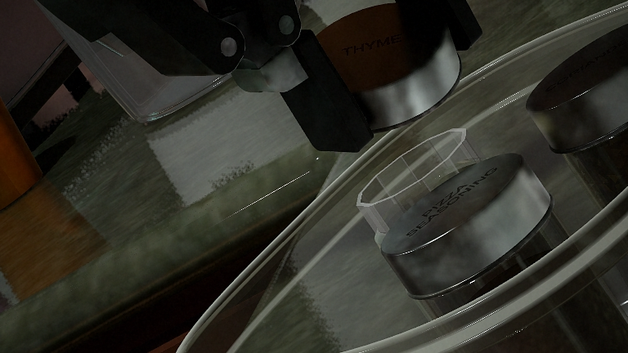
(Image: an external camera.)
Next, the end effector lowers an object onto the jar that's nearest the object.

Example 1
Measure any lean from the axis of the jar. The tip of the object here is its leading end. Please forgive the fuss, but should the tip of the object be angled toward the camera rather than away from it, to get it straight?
Yes
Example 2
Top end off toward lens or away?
toward
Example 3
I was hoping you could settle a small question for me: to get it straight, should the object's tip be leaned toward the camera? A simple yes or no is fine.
Yes
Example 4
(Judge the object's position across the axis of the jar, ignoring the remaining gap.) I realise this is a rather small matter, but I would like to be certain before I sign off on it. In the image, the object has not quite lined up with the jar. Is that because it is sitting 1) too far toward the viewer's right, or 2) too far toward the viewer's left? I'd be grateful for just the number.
1
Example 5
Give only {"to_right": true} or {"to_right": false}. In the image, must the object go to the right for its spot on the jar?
{"to_right": false}
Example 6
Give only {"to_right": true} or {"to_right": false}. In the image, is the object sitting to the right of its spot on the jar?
{"to_right": true}
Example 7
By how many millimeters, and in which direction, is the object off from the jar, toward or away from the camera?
3 mm away from the camera
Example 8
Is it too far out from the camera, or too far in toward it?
Too far out from the camera, 3 mm.
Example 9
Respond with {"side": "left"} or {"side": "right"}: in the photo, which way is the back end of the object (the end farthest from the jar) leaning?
{"side": "right"}
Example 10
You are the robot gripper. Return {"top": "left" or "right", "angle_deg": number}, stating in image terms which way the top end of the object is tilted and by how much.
{"top": "right", "angle_deg": 12.5}
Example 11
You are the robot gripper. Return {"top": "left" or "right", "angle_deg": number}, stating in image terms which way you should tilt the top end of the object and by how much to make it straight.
{"top": "left", "angle_deg": 12.5}
